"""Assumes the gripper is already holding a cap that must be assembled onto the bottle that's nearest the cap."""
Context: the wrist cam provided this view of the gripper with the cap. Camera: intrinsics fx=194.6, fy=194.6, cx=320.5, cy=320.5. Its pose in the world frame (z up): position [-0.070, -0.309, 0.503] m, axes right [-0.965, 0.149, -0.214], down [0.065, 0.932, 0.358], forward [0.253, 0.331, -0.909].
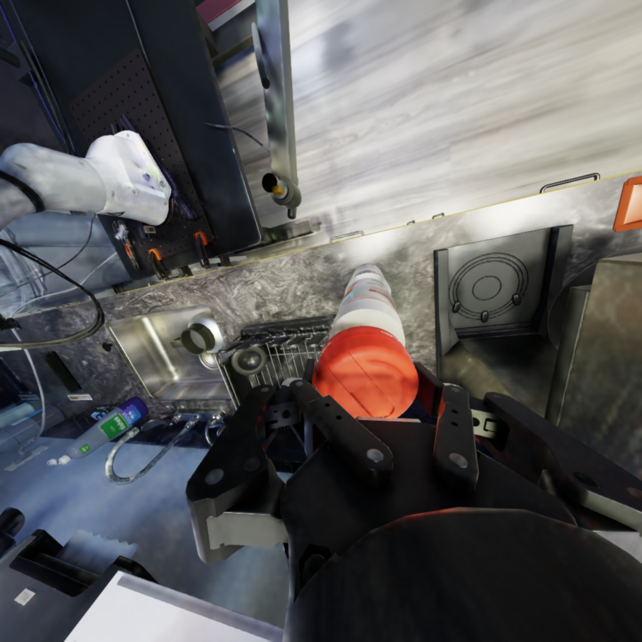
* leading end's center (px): (360,365)
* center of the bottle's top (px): (364,345)
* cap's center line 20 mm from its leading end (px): (364,382)
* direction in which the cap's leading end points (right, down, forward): [0.03, -0.41, 0.91]
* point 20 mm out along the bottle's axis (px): (364,357)
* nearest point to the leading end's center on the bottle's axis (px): (364,352)
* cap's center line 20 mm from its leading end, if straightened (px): (359,380)
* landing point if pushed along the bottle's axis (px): (361,358)
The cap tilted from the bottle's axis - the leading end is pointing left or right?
left
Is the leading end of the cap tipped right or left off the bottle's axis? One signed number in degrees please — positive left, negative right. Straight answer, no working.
10
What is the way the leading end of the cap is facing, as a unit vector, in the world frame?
[0.17, -0.07, -0.98]
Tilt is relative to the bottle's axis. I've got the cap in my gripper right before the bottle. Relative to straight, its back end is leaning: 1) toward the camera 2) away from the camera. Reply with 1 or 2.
2
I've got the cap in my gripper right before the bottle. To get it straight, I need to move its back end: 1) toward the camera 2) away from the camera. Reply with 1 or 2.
1
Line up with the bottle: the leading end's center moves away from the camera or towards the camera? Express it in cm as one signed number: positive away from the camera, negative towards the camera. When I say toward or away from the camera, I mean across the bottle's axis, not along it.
-1.28
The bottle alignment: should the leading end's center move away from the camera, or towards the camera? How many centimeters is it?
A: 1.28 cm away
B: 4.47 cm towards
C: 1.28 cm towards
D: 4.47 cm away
C
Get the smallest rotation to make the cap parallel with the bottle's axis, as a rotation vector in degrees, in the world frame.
[4, 10, 0]
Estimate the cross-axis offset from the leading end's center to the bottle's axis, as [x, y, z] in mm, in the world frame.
[-4.1, -12.4, 0.0]
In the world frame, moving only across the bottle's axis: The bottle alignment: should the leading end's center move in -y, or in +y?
-y
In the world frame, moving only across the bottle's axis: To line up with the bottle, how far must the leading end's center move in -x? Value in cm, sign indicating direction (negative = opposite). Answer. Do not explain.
0.41
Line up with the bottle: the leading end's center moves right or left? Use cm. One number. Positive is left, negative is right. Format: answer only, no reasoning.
-0.27
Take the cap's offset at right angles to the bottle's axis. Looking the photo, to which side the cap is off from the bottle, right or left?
Left
